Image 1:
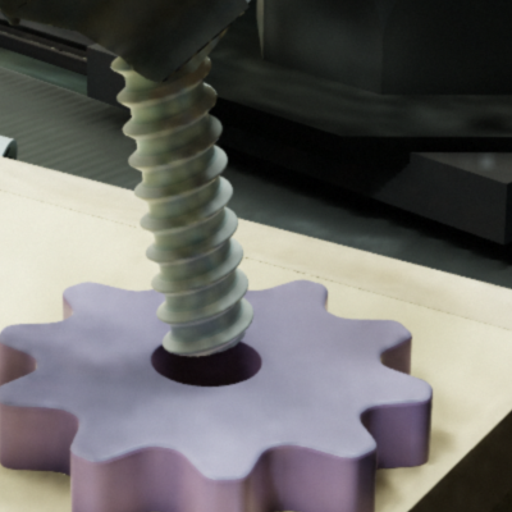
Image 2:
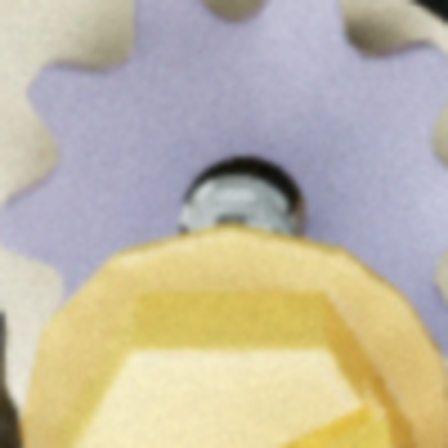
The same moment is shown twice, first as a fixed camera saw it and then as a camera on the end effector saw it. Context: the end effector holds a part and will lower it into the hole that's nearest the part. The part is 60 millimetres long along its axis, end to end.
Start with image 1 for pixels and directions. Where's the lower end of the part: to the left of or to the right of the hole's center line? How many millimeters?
0.0 mm
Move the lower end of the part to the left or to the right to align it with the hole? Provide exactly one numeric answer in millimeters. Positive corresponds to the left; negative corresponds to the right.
0.0
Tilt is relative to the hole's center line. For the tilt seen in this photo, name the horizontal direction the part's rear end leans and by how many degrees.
Left, 9°
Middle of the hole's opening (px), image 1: (206, 359)
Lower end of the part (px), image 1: (206, 340)
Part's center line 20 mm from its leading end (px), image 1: (179, 189)
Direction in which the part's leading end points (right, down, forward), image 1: [0.19, 0.95, 0.25]
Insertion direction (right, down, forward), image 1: [0.04, 0.96, 0.29]
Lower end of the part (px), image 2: (241, 222)
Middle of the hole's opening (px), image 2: (243, 218)
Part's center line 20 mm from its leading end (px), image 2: (240, 295)
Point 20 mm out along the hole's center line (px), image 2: (247, 258)
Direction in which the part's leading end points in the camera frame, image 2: [0.14, -0.37, 0.92]
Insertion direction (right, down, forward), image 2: [0.12, -0.22, 0.97]
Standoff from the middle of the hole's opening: 2.3 mm
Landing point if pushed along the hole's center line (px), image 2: (241, 218)
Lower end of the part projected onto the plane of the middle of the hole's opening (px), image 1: (206, 358)
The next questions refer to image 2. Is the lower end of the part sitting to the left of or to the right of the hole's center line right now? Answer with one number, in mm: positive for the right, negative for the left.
-0.3
